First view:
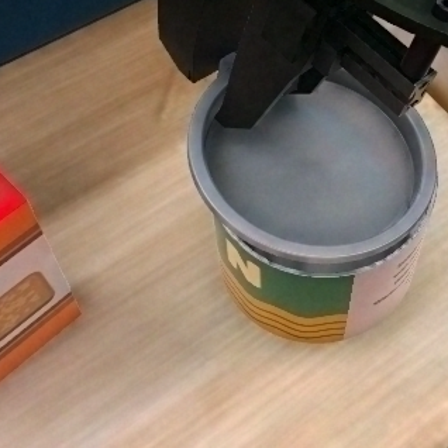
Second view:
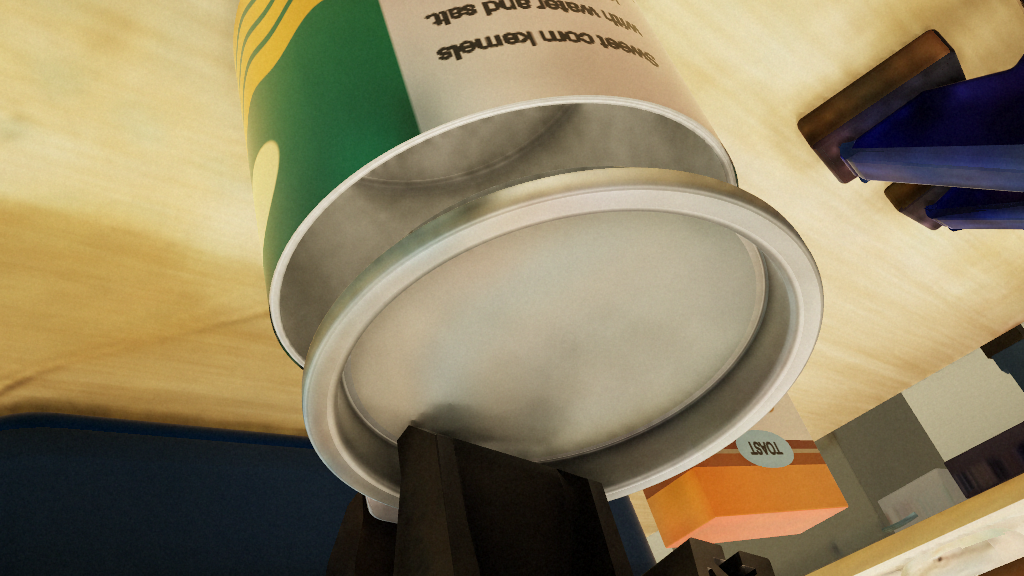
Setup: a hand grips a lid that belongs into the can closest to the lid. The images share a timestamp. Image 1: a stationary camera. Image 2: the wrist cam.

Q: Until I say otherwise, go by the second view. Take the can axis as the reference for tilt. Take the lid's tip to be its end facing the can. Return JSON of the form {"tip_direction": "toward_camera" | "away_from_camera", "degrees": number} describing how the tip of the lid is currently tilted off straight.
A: {"tip_direction": "away_from_camera", "degrees": 9}
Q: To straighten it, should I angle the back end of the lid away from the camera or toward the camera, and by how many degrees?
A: Away from the camera, 9 degrees
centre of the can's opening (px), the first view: (324, 171)
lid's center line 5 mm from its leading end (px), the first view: (313, 153)
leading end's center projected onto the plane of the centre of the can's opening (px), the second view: (538, 290)
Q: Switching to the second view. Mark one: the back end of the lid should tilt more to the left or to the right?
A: right
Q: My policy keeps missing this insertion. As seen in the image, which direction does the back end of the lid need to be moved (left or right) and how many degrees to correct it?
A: Right, 3 degrees
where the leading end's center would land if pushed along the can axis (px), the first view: (309, 179)
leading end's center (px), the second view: (555, 337)
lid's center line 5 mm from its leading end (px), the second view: (564, 367)
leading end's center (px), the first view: (310, 164)
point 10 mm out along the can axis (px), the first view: (325, 152)
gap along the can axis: 8.0 mm
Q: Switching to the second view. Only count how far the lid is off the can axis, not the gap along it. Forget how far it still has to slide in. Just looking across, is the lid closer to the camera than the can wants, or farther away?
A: farther away
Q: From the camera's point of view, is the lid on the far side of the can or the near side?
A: The far side
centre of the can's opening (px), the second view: (515, 281)
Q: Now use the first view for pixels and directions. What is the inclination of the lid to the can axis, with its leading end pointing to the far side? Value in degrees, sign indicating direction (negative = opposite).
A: -4
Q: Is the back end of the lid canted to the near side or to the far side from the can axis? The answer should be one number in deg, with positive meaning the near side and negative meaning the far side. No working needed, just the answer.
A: -4
